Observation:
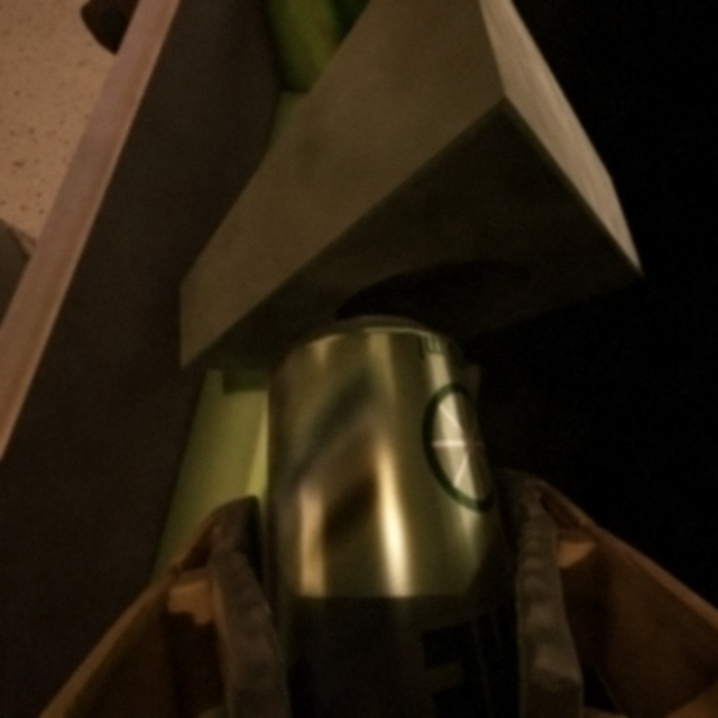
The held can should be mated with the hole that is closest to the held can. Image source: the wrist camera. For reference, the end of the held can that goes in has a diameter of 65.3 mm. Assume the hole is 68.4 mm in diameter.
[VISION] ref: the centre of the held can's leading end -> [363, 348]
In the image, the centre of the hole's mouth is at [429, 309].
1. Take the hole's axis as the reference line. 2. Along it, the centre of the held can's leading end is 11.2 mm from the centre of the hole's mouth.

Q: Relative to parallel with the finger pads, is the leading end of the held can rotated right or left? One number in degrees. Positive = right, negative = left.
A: -1
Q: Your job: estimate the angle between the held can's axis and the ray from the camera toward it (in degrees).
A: 67
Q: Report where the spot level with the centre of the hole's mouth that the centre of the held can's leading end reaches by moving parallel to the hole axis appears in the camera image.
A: [359, 318]
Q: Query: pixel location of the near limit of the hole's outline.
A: [435, 264]
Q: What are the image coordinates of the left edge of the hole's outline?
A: [337, 325]
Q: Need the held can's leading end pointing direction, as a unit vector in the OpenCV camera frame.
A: [-0.10, -0.93, 0.36]
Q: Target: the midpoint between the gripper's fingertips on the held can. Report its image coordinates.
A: [377, 495]
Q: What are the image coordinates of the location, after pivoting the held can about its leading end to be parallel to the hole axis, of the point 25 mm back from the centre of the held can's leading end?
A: [372, 419]
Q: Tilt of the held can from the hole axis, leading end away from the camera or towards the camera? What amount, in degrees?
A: 9° away
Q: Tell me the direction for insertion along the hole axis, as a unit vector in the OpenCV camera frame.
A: [-0.12, -0.97, 0.22]
